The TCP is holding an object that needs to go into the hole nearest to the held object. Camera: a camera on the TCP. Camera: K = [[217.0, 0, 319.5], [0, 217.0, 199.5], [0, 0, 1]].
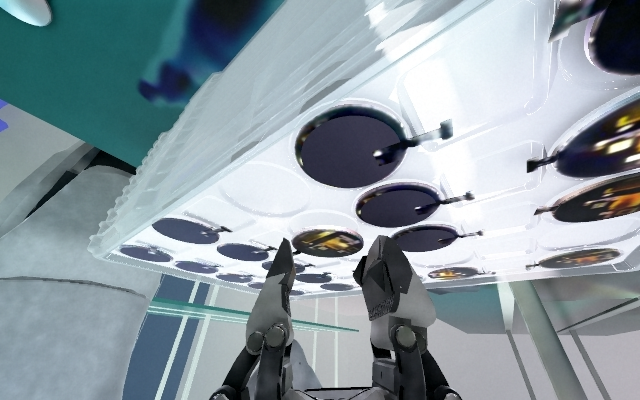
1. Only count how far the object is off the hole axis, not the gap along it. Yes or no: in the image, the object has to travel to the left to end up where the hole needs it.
Yes
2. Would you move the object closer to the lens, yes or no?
No
